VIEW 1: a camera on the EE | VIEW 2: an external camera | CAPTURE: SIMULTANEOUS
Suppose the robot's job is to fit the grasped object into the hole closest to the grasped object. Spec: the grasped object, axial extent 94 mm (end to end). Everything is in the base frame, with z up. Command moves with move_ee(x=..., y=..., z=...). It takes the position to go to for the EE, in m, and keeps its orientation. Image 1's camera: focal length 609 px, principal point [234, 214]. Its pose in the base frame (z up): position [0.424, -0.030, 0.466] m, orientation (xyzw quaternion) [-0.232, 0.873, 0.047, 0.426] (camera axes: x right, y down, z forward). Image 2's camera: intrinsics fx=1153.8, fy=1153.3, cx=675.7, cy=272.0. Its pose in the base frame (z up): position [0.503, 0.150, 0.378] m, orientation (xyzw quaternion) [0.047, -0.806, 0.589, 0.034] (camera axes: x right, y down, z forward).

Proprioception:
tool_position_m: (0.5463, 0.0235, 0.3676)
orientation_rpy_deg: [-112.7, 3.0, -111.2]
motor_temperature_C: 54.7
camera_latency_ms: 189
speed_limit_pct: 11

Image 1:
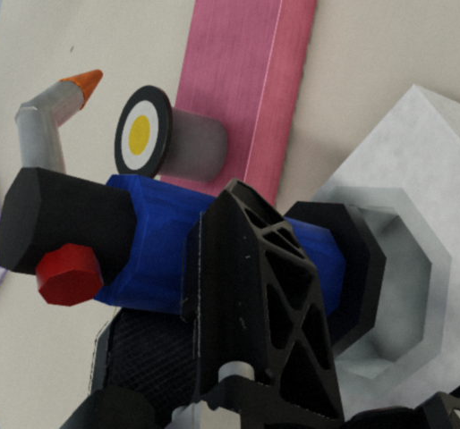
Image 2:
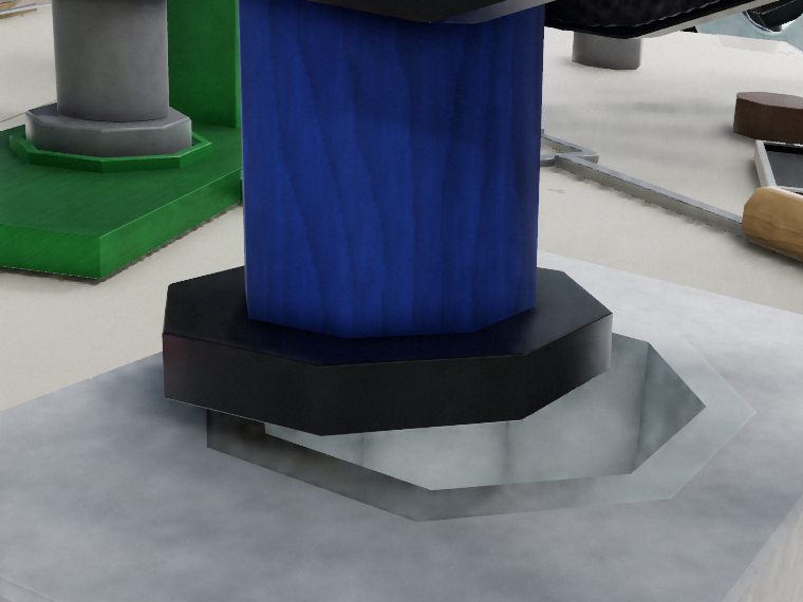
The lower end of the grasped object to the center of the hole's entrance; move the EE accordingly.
move_ee(x=0.5364, y=0.0196, z=0.3642)

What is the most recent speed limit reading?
11%
